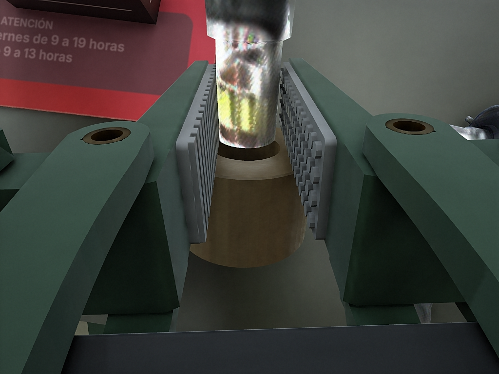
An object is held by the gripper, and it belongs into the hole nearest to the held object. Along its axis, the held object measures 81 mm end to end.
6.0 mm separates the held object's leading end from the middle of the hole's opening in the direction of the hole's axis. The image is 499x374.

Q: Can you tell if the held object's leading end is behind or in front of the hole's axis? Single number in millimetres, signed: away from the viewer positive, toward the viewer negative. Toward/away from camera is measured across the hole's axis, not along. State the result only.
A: -6
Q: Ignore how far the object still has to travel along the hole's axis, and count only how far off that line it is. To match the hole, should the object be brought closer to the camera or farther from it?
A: Farther
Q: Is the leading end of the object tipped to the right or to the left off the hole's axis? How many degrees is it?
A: right, 1 degree
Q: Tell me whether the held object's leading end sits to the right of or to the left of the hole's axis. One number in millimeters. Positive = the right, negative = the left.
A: 0
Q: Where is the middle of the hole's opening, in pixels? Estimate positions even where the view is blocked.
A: (244, 145)
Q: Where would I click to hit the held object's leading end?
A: (246, 136)
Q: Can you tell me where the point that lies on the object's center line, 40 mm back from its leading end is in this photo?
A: (249, 7)
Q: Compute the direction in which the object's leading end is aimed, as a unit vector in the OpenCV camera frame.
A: [-0.03, 0.87, 0.50]
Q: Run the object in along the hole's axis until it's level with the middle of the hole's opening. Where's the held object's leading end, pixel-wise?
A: (245, 152)
